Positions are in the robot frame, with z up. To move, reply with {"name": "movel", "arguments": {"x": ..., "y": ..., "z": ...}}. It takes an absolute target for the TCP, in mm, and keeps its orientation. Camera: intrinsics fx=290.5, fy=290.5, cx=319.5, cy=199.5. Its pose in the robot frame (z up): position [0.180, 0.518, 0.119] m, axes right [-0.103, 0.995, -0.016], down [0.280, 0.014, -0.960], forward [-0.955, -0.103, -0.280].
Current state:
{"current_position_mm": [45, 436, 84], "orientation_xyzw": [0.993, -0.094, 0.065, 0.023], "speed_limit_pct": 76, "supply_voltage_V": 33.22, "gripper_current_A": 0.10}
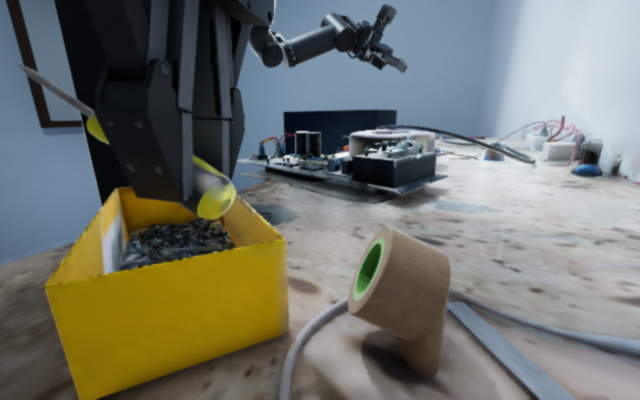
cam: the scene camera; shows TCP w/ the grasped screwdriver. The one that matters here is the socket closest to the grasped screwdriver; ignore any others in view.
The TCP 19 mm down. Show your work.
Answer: Now at [45, 436, 84]
Move by [0, 0, -19]
x: 45 + 0 = 45
y: 436 + 0 = 436
z: 84 - 19 = 65
Answer: {"name": "movel", "arguments": {"x": 45, "y": 436, "z": 65}}
